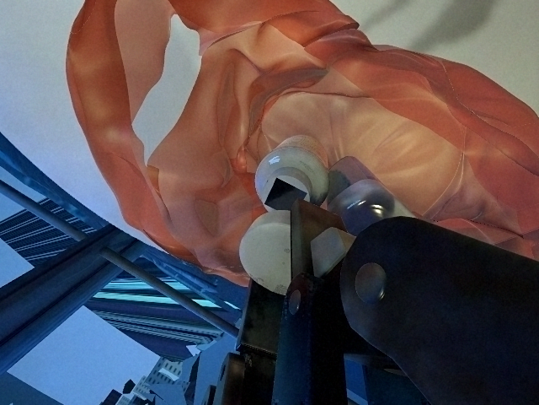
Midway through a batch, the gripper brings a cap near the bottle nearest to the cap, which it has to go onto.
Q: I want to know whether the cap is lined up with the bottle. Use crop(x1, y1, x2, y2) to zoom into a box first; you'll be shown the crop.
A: crop(230, 150, 390, 310)
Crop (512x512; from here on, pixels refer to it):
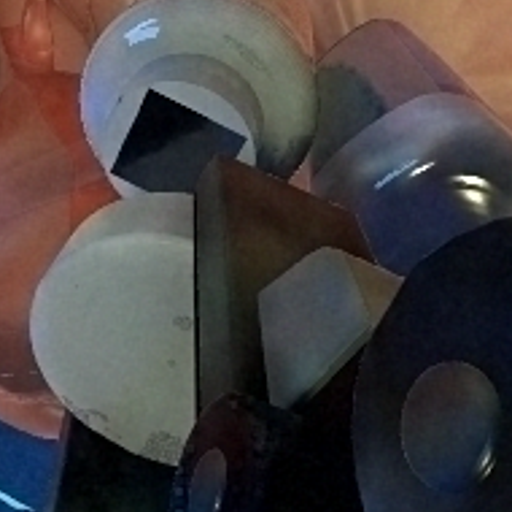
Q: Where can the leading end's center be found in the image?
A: [180, 310]
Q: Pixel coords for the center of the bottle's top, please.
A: [175, 156]
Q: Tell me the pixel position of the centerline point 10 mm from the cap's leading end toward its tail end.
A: [166, 357]
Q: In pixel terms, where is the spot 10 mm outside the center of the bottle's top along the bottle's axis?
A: [165, 180]
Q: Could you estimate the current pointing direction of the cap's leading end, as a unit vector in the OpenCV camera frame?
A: [0.28, -0.42, 0.86]
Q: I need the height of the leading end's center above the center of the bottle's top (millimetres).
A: 35.2 mm
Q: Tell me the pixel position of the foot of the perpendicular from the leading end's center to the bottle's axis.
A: [131, 261]
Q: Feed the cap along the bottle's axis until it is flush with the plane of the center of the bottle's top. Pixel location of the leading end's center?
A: [211, 193]
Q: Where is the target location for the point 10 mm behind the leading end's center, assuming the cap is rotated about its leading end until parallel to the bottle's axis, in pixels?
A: [168, 360]
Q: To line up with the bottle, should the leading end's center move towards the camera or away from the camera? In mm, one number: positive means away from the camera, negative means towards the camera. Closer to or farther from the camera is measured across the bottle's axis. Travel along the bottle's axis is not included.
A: -5.6
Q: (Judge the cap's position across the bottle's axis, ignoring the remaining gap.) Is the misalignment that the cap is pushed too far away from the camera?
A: Yes
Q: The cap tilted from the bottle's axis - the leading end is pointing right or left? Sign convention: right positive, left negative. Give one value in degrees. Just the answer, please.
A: 1.8
